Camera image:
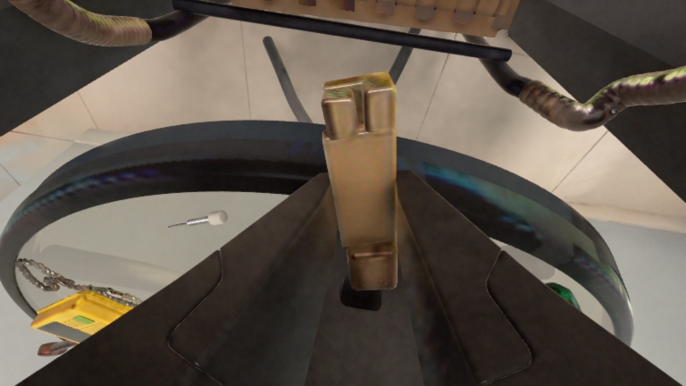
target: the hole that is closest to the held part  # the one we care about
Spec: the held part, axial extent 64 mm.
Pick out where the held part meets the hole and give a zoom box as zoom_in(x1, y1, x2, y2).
zoom_in(270, 90, 550, 370)
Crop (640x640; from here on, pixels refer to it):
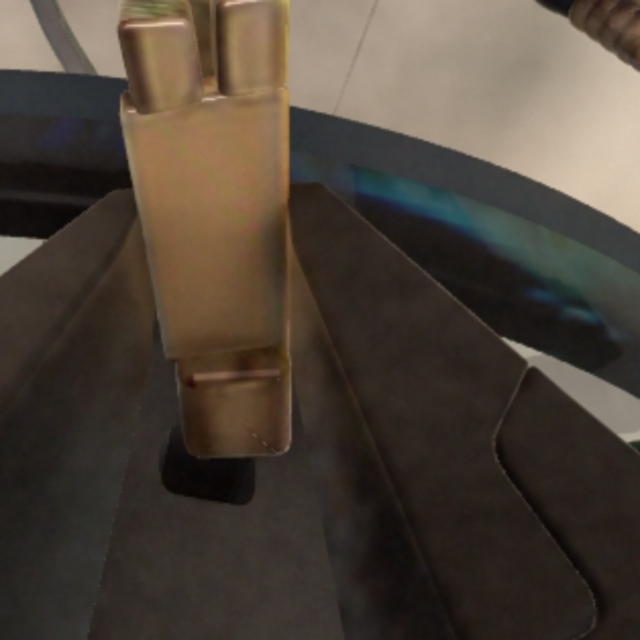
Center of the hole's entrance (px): (207, 462)
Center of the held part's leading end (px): (236, 428)
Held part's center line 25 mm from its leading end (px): (225, 308)
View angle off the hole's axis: 28°
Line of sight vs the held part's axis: 34°
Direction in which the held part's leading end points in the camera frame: [0.12, 0.76, 0.63]
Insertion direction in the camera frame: [-0.09, 0.71, 0.70]
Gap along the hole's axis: 30.7 mm
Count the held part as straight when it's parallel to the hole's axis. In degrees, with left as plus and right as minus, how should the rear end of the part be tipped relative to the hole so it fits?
-13°
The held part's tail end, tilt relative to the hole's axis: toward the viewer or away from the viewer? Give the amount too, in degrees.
Away, 1°
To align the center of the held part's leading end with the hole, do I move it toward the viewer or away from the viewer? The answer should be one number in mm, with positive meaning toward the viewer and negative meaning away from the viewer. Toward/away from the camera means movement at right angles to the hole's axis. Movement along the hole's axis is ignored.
-9.8
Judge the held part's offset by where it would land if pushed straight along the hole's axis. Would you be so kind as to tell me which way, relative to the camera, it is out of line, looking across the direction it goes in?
Toward the camera
